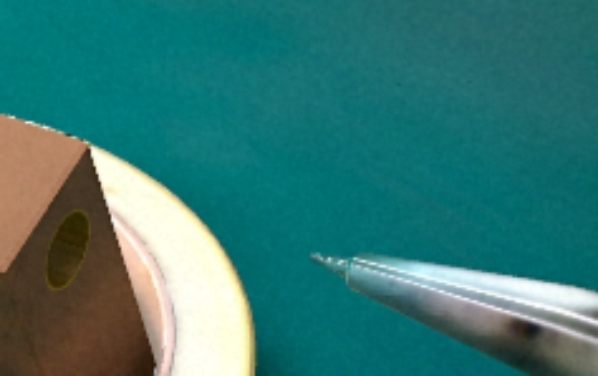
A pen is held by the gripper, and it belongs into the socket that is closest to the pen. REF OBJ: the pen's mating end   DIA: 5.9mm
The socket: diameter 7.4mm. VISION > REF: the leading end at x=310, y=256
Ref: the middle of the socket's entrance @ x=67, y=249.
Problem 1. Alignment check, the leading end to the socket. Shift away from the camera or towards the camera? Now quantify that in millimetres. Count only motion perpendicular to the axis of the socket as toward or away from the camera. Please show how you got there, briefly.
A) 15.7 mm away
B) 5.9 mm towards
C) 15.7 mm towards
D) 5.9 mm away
Leading end at x=310, y=256, socket at x=67, y=249
Gap along the axis ≈ 24.3 mm
Pushed straight in, it lands at x=64, y=173
Its miss has a component of 28.0 px towards the camera
Scale that way ≈ 4.77 px/mm
Offset = 28.0 / 4.77 = 5.9 mm
=> D

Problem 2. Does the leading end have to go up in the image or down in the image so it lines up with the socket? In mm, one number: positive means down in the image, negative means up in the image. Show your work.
Leading end at x=310, y=256, socket at x=67, y=249
Gap along the axis ≈ 24.3 mm
Pushed straight in, it lands at x=64, y=173
Its miss has a component of 70.7 px up in the image
Scale that way ≈ 10.86 px/mm
Offset = 70.7 / 10.86 = 6.5 mm
=> +6.5

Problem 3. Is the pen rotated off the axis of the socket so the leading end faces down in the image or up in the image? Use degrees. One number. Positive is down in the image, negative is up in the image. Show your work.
Leading end at x=310, y=256
20 mm back along its center line: x=547, y=331
If it were straight, that would be at x=547, y=334
The difference has a component of 3.1 px up in the image
At about 12.82 px/mm, that's 3.1 / 12.82 = 0.2 mm
Its rear end leans asin(0.2 / 20) = 1° that way, so its leading end points down in the image
=> +1
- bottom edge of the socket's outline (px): x=54, y=287
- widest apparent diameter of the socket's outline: 80 px
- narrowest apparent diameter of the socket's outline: 34 px
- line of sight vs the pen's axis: 71°
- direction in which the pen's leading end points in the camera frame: [-0.82, -0.25, 0.51]
